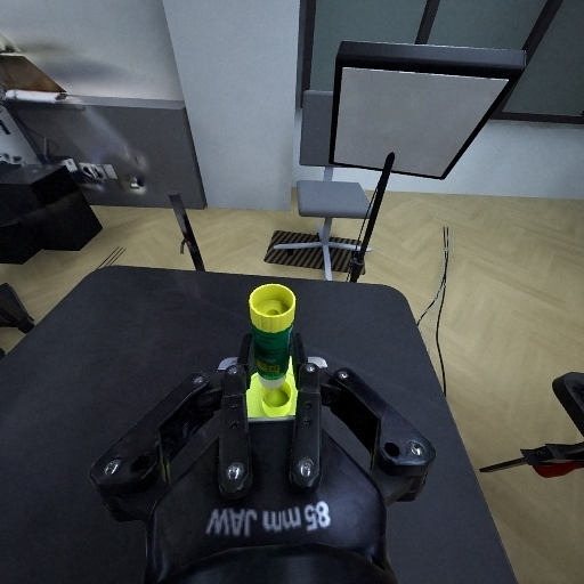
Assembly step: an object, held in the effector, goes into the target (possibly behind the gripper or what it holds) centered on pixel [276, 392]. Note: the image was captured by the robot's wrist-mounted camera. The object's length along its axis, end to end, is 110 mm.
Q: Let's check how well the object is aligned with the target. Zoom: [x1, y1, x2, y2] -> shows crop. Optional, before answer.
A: [210, 290, 330, 410]
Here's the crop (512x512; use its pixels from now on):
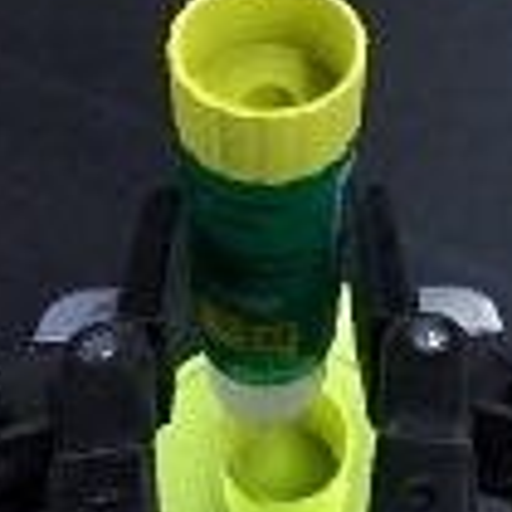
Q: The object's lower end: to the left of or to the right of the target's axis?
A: left
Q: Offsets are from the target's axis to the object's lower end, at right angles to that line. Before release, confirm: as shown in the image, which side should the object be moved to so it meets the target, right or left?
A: Right
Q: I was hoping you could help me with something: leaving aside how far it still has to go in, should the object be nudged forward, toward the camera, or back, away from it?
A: forward
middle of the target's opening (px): (286, 438)
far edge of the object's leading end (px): (267, 323)
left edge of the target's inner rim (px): (225, 441)
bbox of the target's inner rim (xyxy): [225, 379, 347, 503]
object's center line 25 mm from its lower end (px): (267, 318)
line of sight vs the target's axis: 21°
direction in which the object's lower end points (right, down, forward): [-0.06, 0.71, 0.70]
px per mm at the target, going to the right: 4.4
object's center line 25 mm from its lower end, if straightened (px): (265, 321)
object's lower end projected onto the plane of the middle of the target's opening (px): (267, 390)
